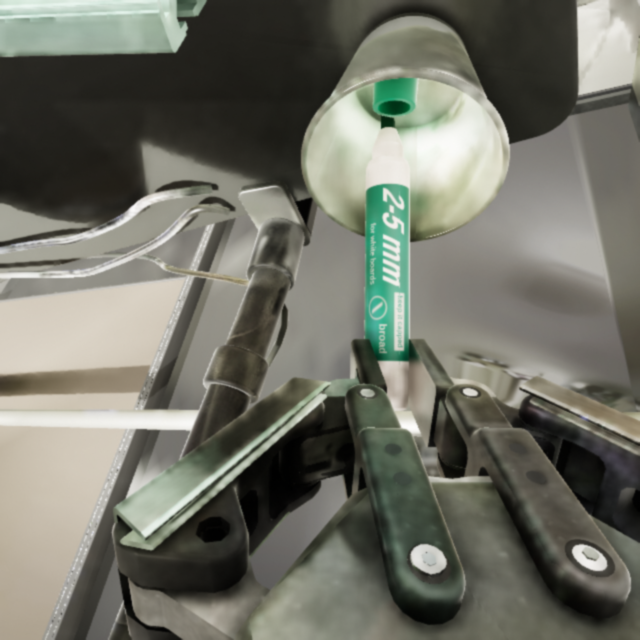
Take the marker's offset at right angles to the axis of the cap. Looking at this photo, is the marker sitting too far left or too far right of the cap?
It's sitting too far left.

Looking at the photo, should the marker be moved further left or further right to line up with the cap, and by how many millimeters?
Further right, 3 mm

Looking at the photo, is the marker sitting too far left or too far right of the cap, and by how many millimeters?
Too far left, 3 mm

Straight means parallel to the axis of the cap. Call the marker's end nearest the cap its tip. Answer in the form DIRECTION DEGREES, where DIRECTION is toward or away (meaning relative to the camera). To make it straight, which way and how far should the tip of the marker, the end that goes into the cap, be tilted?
toward 6

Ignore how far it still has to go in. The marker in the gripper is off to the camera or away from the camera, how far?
Away from the camera, 4 mm.

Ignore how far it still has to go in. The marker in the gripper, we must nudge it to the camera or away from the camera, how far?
To the camera, 4 mm.

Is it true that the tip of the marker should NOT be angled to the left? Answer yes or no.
yes

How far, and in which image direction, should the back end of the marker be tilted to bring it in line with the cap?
2° to the left

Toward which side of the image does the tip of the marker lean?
Left
